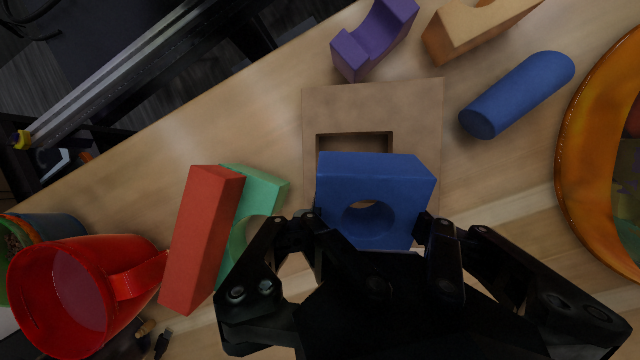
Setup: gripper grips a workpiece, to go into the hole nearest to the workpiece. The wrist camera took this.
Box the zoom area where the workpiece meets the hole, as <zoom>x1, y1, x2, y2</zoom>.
<zoom>270, 110, 450, 290</zoom>
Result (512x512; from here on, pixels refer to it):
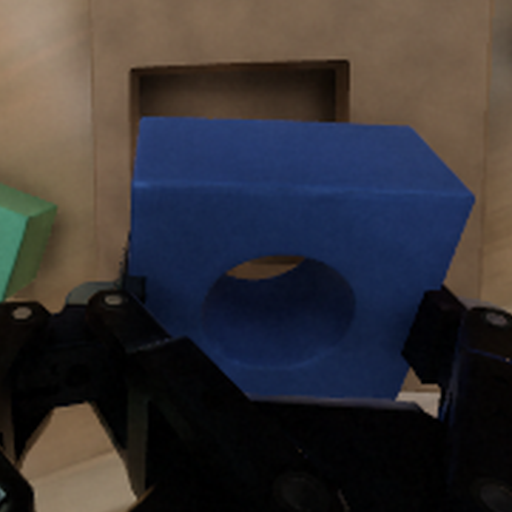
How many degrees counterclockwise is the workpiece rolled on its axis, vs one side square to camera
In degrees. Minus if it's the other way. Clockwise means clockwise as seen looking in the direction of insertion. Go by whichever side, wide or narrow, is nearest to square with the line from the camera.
-18.1
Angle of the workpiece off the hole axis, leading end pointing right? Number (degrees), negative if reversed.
-5.1
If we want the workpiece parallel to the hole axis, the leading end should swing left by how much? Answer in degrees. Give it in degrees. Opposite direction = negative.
-5.1
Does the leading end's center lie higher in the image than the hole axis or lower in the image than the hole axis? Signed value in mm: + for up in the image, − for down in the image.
-17.1
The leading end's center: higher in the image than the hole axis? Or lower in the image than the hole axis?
lower
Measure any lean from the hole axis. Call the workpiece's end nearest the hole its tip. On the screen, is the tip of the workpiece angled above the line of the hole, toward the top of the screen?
Yes
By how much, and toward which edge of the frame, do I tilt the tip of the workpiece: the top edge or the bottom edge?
25.8° toward the bottom edge
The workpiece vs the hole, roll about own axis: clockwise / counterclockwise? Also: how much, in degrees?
clockwise, 4.5°
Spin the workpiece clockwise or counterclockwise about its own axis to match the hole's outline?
counterclockwise
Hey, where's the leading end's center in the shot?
(257, 231)
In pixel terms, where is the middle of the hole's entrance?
(236, 172)
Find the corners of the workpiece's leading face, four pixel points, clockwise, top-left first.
(138, 114), (414, 123), (353, 325), (135, 316)
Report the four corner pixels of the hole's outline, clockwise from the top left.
(127, 67), (350, 58), (346, 280), (132, 276)
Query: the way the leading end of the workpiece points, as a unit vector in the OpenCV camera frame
[0.04, -0.52, 0.85]
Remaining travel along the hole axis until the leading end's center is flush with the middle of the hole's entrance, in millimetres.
Hard to tell from nearly end-on: about 10 to 31 mm. A side view would settle it.
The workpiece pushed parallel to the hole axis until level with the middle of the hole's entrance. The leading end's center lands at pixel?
(253, 220)
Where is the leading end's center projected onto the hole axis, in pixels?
(238, 176)
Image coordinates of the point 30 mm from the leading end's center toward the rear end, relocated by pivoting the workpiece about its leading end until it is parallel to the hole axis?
(265, 250)
